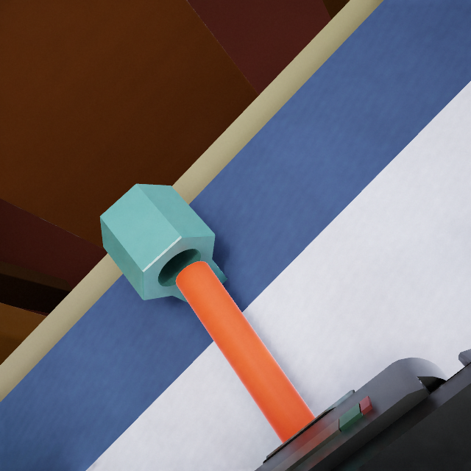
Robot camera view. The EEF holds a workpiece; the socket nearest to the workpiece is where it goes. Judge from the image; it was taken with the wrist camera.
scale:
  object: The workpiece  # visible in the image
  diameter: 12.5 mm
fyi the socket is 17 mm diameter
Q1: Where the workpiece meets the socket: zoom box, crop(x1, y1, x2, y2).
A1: crop(110, 220, 300, 410)
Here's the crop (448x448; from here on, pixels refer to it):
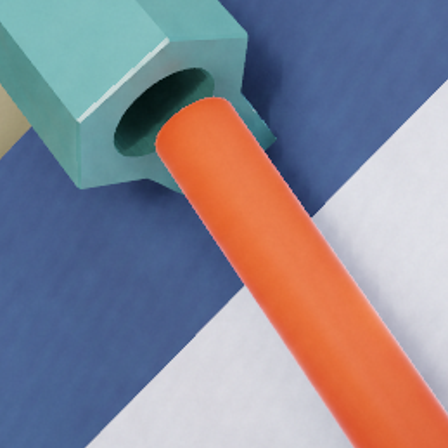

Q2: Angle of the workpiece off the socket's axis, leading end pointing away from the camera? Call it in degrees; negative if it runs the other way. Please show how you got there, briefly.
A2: If it were straight, the workpiece would be seen about 63° from end-on
It's seen about 65° from end-on
Its rear end leans 65 - 63 = 2° away from the camera, so its leading end points towards the camera
Answer: -2

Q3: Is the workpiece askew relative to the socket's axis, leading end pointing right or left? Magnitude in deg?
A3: Right, 5°

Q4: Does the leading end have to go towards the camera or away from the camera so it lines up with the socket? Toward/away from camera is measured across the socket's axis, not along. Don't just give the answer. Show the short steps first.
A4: Leading end at x=190, y=123, socket at x=164, y=113
Gap along the axis ≈ 1.8 mm
Pushed straight in, it lands at x=183, y=114
Its miss has a component of 12.4 px away from the camera
Scale that way ≈ 3.32 px/mm
Offset = 12.4 / 3.32 = 3.7 mm
Answer: Towards

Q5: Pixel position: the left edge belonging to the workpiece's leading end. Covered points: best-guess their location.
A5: x=154, y=148

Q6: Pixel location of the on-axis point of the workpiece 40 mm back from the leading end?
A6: x=348, y=354

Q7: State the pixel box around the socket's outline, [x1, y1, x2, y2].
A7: [113, 68, 214, 157]

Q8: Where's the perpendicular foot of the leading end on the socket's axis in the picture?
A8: x=172, y=122

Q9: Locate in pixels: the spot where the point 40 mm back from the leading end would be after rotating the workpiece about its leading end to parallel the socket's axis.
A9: x=366, y=335

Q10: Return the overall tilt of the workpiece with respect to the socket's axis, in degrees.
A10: 6°
